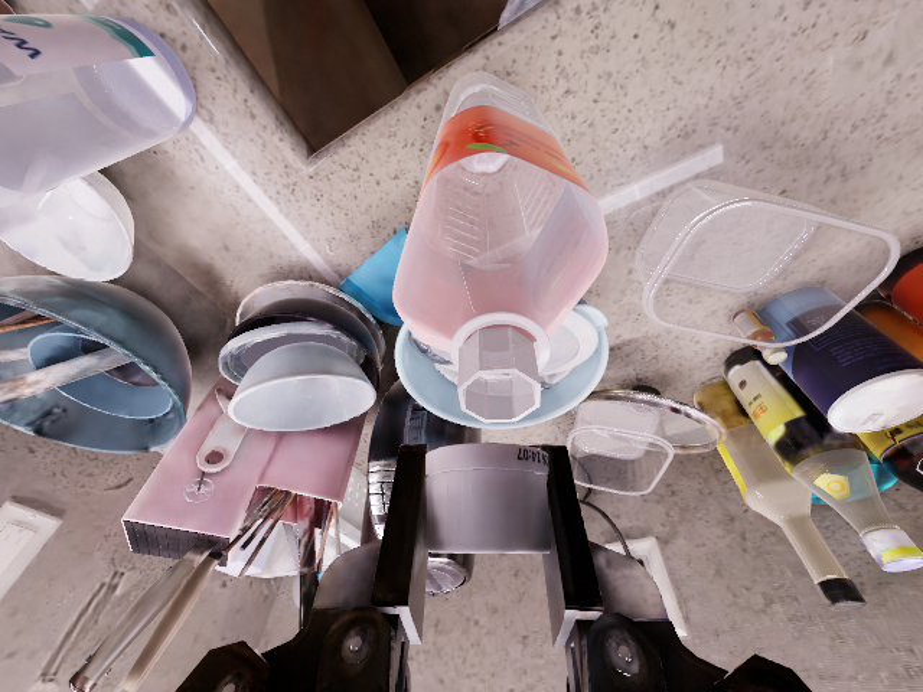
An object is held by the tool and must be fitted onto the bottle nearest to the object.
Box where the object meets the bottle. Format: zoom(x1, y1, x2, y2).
zoom(340, 300, 650, 610)
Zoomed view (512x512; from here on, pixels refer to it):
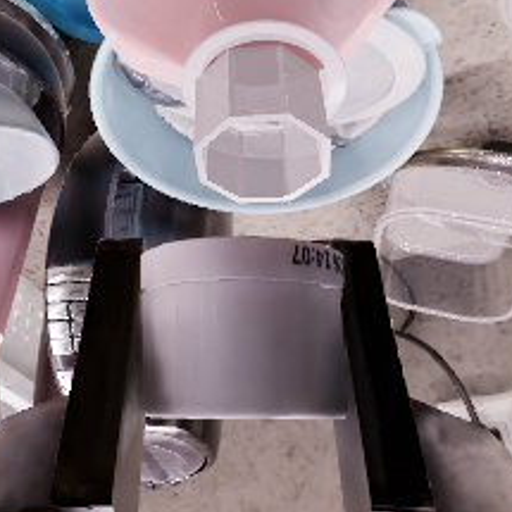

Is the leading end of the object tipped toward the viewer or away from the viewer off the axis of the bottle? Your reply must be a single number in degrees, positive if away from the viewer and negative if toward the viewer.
-20
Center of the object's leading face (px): [241, 258]
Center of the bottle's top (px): [262, 162]

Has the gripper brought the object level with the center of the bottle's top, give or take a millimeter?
No
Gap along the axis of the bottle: 19.7 mm
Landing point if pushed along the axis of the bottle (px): [238, 161]
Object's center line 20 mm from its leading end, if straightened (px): [244, 392]
